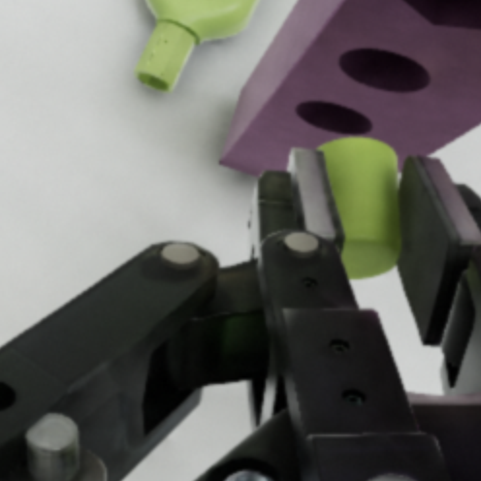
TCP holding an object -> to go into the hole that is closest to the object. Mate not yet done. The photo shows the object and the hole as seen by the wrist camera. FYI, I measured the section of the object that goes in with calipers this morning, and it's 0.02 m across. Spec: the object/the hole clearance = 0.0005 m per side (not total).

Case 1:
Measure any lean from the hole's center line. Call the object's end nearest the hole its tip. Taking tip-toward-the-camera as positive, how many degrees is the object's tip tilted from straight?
-15 degrees
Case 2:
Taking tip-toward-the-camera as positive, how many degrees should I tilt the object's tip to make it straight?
15 degrees
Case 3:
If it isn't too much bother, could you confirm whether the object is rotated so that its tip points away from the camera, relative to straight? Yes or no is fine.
Yes
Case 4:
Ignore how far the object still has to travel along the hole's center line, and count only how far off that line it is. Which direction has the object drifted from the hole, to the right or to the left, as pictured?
It has drifted to the left.
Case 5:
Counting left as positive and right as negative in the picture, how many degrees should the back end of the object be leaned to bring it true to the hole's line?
15°
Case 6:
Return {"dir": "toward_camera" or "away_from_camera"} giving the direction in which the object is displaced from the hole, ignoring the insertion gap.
{"dir": "away_from_camera"}
